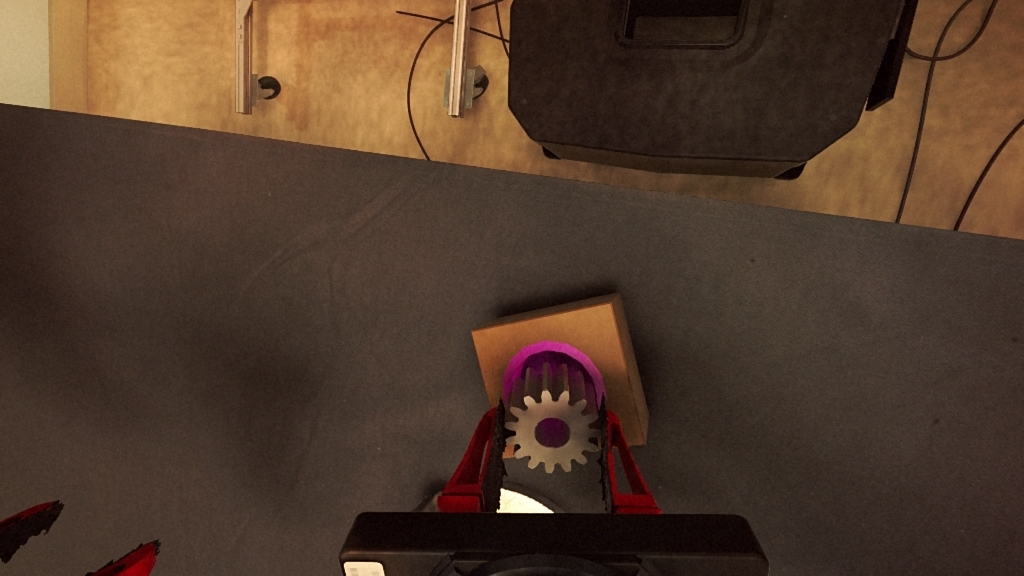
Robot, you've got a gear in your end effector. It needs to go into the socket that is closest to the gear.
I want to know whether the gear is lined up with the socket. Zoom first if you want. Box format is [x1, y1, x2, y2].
[490, 320, 640, 470]
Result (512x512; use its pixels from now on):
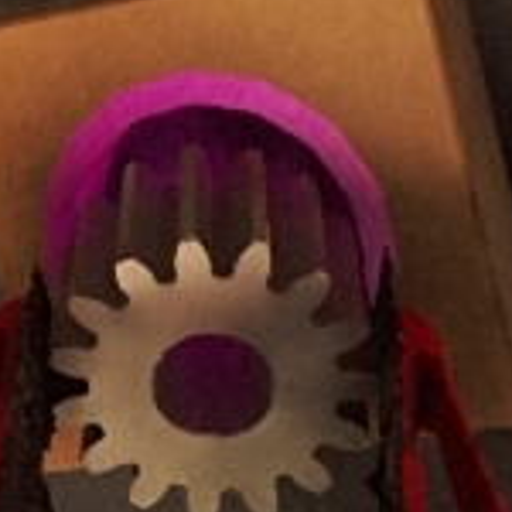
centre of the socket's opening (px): (213, 250)
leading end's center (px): (212, 277)
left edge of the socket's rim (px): (72, 233)
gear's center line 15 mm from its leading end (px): (212, 340)
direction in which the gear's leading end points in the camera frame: [0.08, -0.30, 0.95]
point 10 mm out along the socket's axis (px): (196, 273)
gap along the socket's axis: 10.0 mm
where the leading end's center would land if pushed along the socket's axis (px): (228, 254)

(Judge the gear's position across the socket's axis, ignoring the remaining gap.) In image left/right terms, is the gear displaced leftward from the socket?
No

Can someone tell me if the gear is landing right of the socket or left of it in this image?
It's landing right of it.

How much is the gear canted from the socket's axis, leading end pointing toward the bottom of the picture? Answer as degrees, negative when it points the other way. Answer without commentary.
-11.1

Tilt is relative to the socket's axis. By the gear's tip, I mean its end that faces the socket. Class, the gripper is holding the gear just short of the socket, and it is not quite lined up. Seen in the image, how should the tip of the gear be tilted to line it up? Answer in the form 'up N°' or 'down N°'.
down 11.1°

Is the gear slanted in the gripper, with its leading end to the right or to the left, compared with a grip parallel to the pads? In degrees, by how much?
right, 0.1 deg

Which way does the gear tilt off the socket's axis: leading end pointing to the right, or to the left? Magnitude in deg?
left, 14.1 deg

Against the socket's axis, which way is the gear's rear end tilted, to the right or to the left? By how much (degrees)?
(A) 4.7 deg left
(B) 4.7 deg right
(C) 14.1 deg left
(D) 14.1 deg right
D
